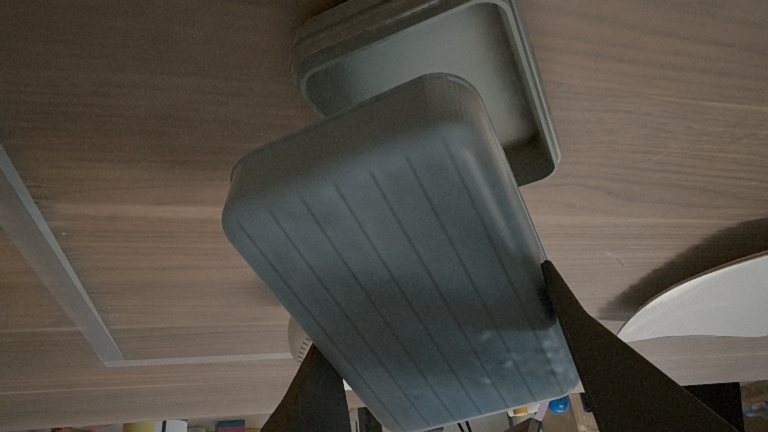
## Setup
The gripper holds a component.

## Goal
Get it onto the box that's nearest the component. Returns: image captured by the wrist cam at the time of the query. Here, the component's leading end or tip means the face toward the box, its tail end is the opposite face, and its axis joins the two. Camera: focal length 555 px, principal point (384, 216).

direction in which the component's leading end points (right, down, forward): [0.03, -0.60, 0.80]
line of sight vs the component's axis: 42 degrees

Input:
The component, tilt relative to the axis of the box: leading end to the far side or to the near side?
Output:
far side
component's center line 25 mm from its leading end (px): (419, 321)
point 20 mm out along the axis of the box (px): (455, 177)
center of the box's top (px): (446, 135)

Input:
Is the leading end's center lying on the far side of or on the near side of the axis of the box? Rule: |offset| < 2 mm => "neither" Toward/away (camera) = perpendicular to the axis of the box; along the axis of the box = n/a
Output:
near side

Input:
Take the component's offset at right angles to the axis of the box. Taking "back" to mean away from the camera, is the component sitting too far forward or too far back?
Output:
too far forward
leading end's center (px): (418, 263)

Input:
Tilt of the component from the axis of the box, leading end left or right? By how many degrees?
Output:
right, 4 degrees
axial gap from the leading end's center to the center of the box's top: 56.9 mm

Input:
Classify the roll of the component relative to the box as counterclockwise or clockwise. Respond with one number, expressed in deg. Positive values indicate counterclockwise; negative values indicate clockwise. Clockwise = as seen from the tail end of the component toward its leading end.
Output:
1
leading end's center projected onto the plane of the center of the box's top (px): (396, 128)
